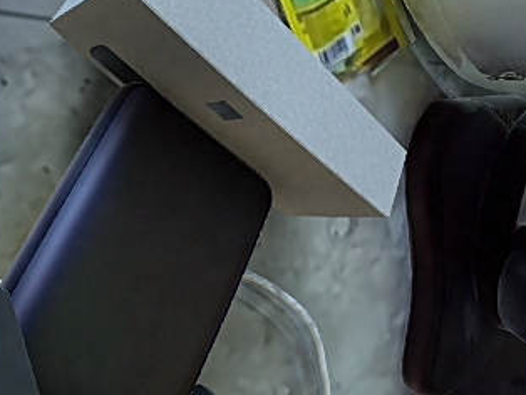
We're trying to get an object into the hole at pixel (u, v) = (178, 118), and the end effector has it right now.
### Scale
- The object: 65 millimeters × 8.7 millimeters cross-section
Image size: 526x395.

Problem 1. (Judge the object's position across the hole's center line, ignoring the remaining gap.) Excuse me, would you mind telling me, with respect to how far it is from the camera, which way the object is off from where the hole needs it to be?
Too far from the camera

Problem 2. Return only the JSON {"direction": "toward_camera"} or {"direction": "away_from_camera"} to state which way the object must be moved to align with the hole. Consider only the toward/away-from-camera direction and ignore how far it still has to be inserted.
{"direction": "toward_camera"}

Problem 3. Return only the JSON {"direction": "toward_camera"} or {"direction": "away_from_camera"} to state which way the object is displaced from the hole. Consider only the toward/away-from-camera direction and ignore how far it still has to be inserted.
{"direction": "away_from_camera"}

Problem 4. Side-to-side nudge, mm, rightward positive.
-10.5 mm
